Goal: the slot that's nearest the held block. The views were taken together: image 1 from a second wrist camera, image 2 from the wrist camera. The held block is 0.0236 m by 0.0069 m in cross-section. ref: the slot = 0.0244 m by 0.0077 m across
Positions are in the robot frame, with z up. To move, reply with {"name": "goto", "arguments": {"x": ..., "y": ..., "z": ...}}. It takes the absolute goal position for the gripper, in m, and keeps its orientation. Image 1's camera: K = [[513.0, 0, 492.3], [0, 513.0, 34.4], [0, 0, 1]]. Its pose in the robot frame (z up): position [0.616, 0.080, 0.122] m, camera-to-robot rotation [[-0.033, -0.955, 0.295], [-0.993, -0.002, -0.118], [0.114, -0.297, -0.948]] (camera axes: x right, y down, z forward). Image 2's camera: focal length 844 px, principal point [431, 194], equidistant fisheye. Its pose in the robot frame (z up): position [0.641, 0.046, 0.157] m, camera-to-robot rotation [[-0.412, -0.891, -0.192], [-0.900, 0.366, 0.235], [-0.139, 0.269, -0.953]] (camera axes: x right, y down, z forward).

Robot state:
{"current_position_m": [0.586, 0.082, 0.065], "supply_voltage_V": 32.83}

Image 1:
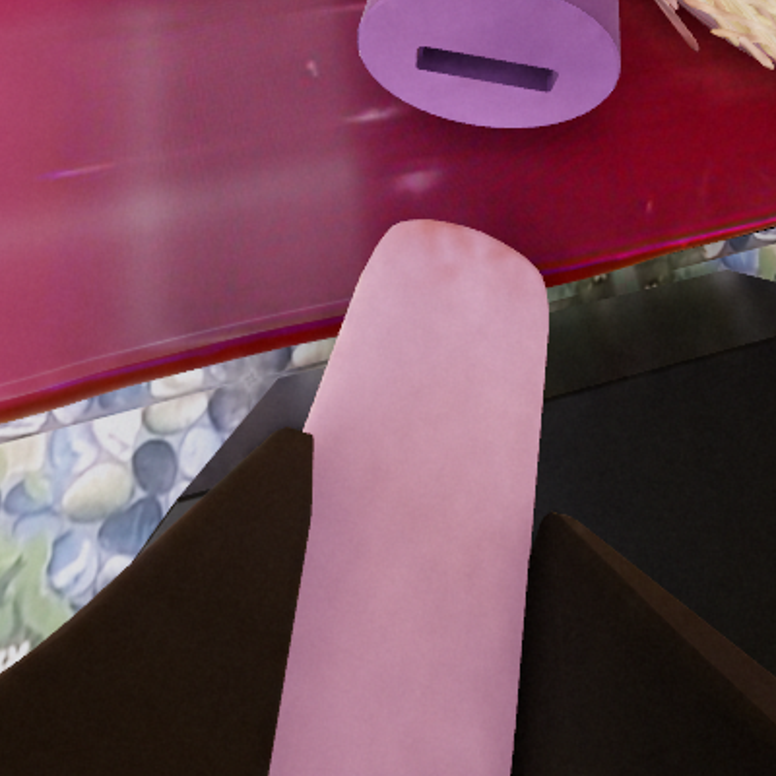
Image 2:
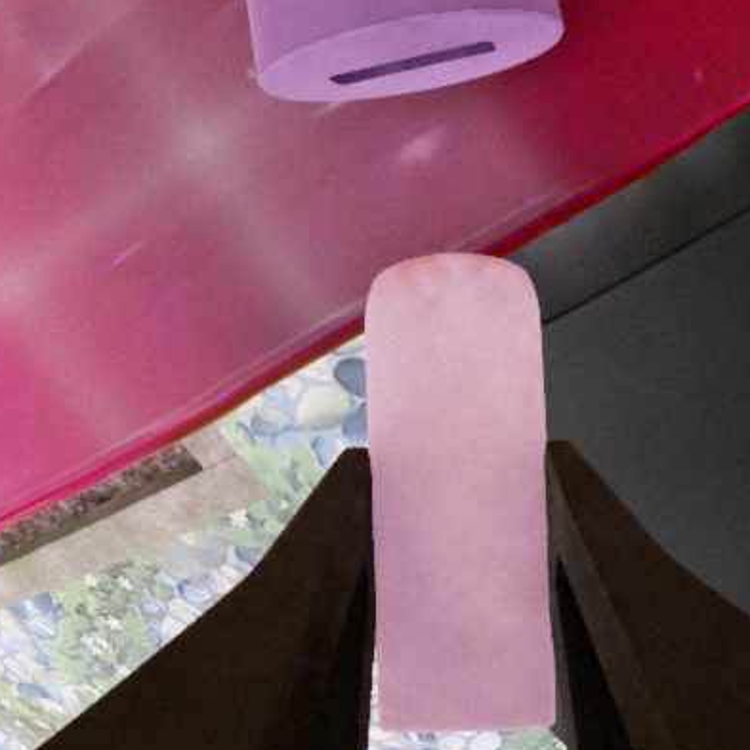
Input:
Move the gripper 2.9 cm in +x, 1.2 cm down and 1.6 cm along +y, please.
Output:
{"name": "goto", "arguments": {"x": 0.615, "y": 0.098, "z": 0.053}}
